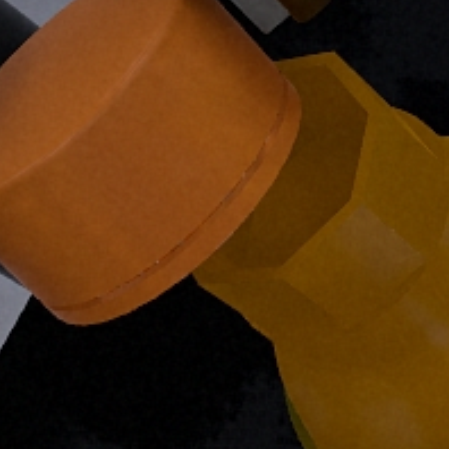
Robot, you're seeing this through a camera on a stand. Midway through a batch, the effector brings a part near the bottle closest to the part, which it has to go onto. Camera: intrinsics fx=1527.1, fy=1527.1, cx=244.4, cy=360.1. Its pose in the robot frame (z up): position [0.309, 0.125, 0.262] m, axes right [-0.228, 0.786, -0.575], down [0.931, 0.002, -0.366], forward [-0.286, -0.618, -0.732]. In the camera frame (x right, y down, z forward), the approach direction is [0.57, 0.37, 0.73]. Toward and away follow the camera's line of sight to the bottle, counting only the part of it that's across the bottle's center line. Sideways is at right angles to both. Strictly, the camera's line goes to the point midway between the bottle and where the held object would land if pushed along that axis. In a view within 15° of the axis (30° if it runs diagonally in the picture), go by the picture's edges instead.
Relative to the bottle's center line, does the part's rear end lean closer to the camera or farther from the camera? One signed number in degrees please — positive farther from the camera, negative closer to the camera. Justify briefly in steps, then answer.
If it were straight, the part would be seen about 48° from end-on
It's seen about 68° from end-on
Its rear end leans 68 - 48 = 20° farther from the camera, so its leading end points closer to the camera
=> +20
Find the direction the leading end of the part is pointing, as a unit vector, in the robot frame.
[0.30, 0.20, -0.93]
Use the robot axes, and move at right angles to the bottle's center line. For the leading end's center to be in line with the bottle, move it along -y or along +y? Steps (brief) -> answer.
Move down in the image ≈ -8.2 mm, along [0.85, -0.53, 0.00]
Move farther from the camera ≈ -1.8 mm, along [-0.53, -0.85, 0.00]
y: -8.2 × -0.53 + -1.8 × -0.85 = 5.9 mm
=> +y
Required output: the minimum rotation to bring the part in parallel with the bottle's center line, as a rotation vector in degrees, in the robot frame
[-12, 18, 0]
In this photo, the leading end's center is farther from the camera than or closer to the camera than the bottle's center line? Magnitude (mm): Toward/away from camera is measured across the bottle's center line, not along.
farther, 1.8 mm
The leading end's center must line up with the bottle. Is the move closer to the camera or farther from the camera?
closer
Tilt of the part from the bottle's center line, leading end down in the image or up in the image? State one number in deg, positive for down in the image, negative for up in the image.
+9
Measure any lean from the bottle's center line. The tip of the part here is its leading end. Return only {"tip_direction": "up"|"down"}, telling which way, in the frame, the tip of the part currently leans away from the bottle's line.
{"tip_direction": "down"}
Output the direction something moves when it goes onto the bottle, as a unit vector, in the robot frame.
[0.00, 0.00, -1.00]
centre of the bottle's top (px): [266, 168]
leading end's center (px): [174, 201]
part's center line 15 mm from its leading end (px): [71, 94]
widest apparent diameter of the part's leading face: 329 px
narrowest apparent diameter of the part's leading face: 126 px
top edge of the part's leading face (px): [290, 85]
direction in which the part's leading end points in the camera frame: [0.62, 0.62, 0.48]
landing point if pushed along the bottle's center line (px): [207, 225]
